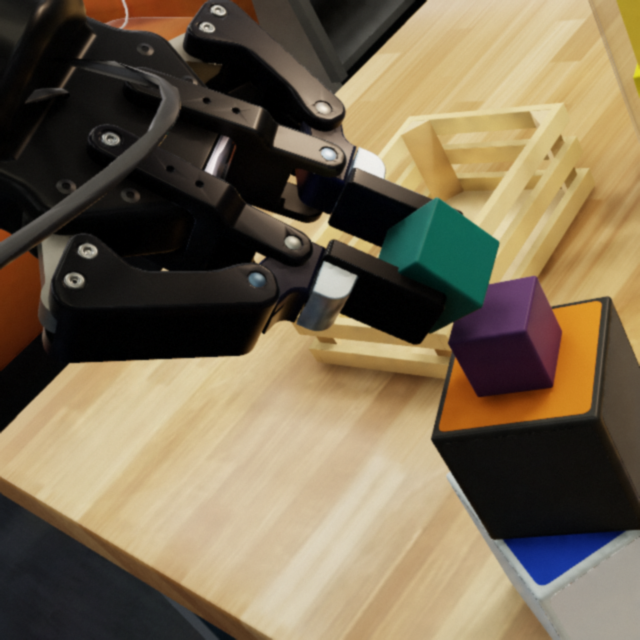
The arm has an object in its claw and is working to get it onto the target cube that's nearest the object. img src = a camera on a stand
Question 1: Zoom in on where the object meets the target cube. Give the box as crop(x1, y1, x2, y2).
crop(360, 180, 580, 400)
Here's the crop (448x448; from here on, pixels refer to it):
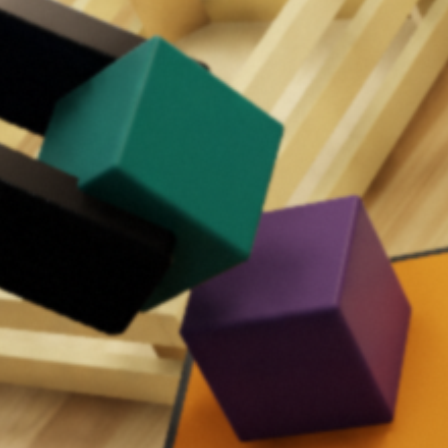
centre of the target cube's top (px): (268, 261)
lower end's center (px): (214, 222)
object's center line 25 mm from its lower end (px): (83, 132)
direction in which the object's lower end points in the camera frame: [0.80, 0.51, 0.32]
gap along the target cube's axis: 10.5 mm
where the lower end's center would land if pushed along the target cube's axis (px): (240, 272)

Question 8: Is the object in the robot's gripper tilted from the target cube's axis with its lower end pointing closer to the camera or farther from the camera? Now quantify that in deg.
closer, 8°

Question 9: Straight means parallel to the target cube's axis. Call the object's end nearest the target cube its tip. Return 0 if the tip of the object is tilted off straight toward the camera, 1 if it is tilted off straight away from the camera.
0

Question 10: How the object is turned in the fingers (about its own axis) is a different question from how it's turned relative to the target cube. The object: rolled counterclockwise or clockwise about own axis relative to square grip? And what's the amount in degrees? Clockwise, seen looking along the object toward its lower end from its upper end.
clockwise, 7°

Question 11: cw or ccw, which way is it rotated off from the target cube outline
cw

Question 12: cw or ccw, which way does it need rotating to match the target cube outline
ccw
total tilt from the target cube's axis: 26°
